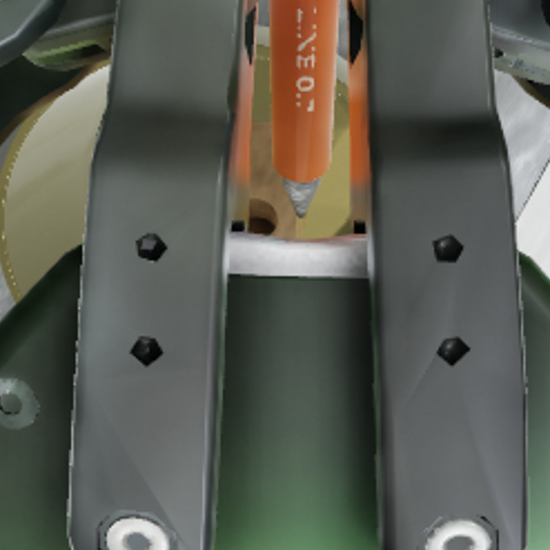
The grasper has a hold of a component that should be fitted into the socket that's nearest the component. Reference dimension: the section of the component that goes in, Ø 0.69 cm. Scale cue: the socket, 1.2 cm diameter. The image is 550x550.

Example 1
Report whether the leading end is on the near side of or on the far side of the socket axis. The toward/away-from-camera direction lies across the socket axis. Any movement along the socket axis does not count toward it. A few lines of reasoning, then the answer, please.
Leading end at (300, 216), socket at (253, 219)
Gap along the axis ≈ 23.2 mm
Pushed straight in, it lands at (300, 251)
Its miss has a component of 33.8 px to the near side
Scale that way ≈ 3.53 px/mm
Offset = 33.8 / 3.53 = 9.6 mm
Answer: Near side
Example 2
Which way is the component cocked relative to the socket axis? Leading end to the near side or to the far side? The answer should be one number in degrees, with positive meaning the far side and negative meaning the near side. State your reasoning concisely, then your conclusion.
Leading end at (300, 216)
50 mm back along its center line: (302, 74)
If it were straight, that would be at (300, 108)
The difference has a component of 35.6 px to the far side
At about 4.56 px/mm, that's 35.6 / 4.56 = 7.8 mm
Its back end leans asin(7.8 / 50) = 9° that way, so its leading end points to the near side
Answer: -9
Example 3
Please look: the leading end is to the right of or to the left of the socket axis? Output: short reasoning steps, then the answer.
Leading end at (300, 216), socket at (253, 219)
Gap along the axis ≈ 23.2 mm
Pushed straight in, it lands at (300, 251)
Its miss has a component of 44.9 px right
Scale that way ≈ 4.07 px/mm
Offset = 44.9 / 4.07 = 11.0 mm
Answer: Right
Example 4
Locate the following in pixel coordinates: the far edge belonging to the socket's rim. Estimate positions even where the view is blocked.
(252, 198)
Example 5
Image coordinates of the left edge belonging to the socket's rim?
(229, 219)
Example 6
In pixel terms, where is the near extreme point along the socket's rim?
(254, 240)
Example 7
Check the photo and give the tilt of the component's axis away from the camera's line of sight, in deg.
32 degrees
